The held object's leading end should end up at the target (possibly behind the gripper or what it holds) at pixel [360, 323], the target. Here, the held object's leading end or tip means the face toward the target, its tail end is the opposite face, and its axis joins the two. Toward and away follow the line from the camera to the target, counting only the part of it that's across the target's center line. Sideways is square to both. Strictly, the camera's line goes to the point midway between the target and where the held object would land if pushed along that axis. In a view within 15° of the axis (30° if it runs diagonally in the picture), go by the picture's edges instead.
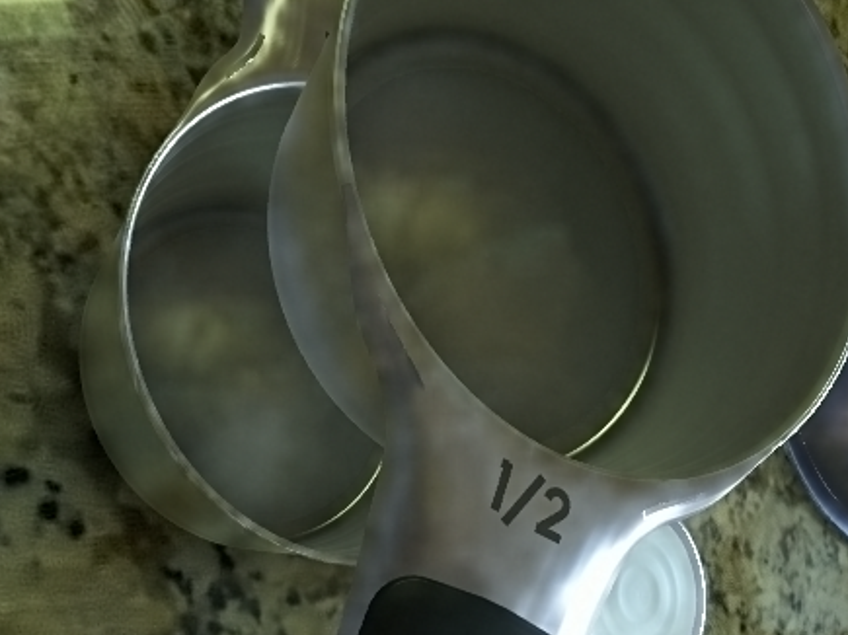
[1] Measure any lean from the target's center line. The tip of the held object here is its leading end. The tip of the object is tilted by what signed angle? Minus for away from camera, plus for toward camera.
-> -8°
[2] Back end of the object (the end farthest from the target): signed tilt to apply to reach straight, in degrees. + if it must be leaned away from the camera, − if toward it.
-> 8°
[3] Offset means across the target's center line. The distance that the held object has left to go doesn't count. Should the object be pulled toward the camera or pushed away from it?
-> pushed
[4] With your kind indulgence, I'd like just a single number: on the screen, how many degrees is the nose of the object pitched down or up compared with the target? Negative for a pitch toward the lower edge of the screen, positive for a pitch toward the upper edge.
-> -4°
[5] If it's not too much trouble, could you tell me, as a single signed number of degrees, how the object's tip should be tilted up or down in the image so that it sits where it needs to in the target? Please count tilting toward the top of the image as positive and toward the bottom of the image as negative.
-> +4°
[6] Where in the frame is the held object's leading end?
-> (484, 260)
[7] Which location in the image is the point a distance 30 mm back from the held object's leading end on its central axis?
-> (615, 175)
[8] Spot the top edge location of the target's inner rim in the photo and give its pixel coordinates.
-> (249, 92)
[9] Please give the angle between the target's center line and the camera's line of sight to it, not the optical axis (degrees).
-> 35°
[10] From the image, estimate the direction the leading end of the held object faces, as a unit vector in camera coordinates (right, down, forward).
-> [-0.40, 0.03, 0.91]
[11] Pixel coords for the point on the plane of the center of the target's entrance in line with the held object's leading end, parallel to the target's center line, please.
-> (354, 325)
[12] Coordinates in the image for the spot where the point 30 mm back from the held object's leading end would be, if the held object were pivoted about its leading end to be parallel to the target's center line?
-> (644, 180)
